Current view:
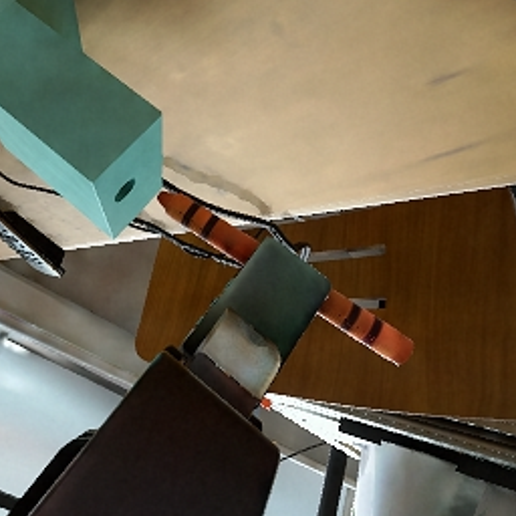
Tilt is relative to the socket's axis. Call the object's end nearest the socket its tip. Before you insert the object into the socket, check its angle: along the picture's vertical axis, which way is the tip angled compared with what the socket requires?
Down
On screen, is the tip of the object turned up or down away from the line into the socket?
down
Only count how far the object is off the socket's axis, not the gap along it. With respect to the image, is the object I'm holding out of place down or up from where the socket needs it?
up
